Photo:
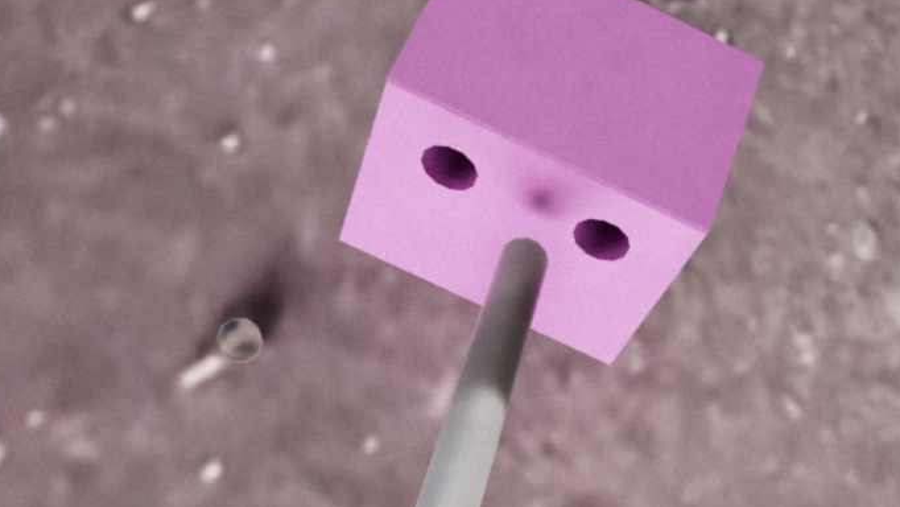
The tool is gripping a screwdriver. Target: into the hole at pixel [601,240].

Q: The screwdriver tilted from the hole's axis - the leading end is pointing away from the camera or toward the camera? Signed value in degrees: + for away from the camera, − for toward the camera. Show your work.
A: Leading end at (527,249)
30 mm back along its center line: (462,460)
If it were straight, that would be at (428,482)
The difference has a component of 27.3 px toward the camera
At about 4.73 px/mm, that's 27.3 / 4.73 = 5.8 mm
Its tail end leans asin(5.8 / 30) = 11° that way, so its leading end points away from the camera
Answer: +11

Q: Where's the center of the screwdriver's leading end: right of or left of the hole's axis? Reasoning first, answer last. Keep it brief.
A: Leading end at (527,249), hole at (601,240)
Gap along the axis ≈ 6.3 mm
Pushed straight in, it lands at (544,207)
Its miss has a component of 64.6 px left
Scale that way ≈ 9.05 px/mm
Offset = 64.6 / 9.05 = 7.1 mm
Answer: Left

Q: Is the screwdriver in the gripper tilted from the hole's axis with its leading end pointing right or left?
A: Left

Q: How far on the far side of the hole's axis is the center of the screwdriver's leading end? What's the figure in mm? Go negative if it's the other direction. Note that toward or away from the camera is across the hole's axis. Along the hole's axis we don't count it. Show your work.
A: Leading end at (527,249), hole at (601,240)
Gap along the axis ≈ 6.3 mm
Pushed straight in, it lands at (544,207)
Its miss has a component of 9.0 px toward the camera
Scale that way ≈ 5.66 px/mm
Offset = 9.0 / 5.66 = 1.6 mm
Answer: -1.6

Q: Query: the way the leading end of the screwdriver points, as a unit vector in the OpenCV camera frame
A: [0.18, -0.72, 0.67]
